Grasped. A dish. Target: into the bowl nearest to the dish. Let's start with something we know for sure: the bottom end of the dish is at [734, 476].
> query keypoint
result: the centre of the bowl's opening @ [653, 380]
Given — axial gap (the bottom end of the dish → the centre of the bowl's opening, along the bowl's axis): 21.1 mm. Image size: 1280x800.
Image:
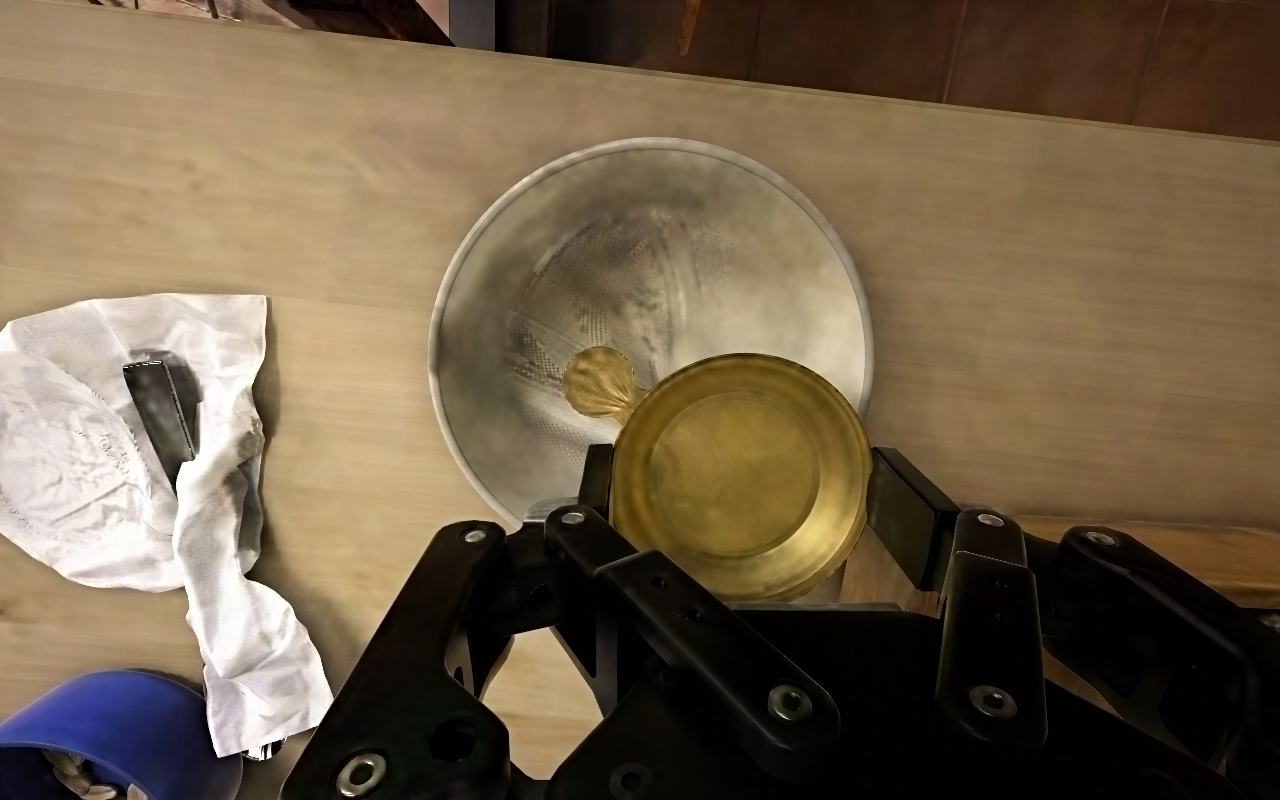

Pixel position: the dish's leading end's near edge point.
[704, 387]

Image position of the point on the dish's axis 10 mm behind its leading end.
[740, 486]

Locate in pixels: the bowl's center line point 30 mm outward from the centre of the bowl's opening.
[658, 406]

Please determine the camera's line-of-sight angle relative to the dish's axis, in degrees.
20 degrees

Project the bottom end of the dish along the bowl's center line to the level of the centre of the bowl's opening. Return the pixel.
[722, 450]

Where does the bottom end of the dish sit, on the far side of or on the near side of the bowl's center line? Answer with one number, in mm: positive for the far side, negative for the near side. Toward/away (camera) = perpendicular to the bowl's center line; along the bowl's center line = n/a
+31

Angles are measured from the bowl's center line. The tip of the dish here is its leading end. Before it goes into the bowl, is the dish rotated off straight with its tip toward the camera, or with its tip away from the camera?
It's rotated with its tip away from the camera.

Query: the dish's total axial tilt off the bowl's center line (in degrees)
7 degrees
